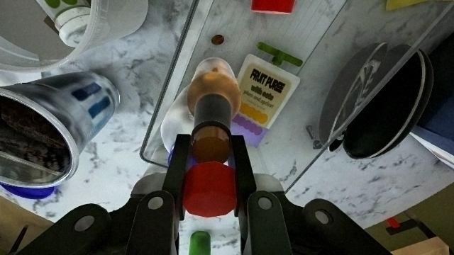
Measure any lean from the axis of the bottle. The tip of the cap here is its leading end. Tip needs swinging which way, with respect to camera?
Away from the camera.

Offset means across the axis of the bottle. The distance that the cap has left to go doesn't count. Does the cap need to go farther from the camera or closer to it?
Closer to the camera, by 4.8 mm.

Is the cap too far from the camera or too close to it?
Too far from the camera, by 4.8 mm.

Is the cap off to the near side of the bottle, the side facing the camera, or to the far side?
far
